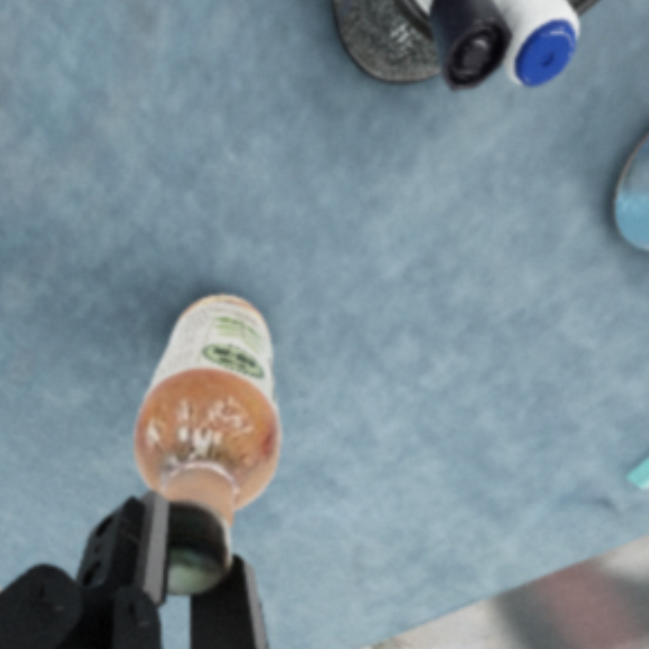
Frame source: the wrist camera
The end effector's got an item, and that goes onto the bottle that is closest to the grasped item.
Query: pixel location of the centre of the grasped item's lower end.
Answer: (183, 532)
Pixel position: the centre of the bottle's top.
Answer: (196, 516)
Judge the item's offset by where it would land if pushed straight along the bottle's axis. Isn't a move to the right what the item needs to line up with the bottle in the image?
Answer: Yes
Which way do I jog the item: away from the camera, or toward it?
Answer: away
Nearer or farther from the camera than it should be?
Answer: nearer
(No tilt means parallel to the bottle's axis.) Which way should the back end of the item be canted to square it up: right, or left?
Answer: It should be canted left.
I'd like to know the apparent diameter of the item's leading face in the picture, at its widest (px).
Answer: 93 px
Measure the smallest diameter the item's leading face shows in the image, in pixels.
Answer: 64 px
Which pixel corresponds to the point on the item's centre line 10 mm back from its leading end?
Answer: (181, 556)
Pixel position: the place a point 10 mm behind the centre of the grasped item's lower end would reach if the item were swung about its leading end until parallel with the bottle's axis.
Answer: (179, 555)
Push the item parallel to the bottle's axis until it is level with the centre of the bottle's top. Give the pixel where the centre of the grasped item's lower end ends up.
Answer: (187, 508)
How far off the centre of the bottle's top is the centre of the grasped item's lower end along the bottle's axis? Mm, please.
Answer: 12 mm
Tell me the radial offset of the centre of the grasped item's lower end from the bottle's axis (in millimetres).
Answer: 4 mm
